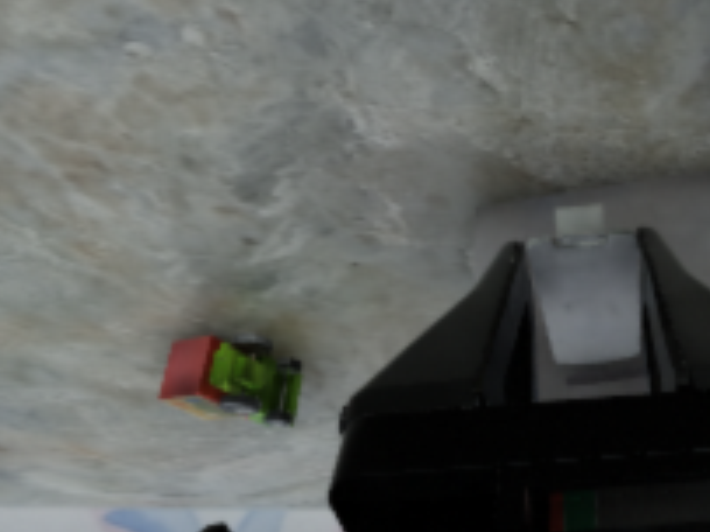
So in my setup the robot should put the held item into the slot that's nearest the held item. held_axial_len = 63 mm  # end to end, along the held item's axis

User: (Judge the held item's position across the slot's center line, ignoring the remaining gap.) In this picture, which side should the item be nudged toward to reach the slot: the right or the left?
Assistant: It should be nudged toward the right.
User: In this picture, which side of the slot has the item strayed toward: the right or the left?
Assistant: It has strayed toward the left.
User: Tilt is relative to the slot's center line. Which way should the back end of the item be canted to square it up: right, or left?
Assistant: It should be canted left.
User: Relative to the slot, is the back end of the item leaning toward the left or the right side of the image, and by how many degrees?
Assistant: Toward the right side, 5.3 degrees
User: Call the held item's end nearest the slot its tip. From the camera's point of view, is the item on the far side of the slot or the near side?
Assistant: The far side
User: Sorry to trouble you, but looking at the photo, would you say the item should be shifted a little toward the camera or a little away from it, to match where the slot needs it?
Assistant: toward
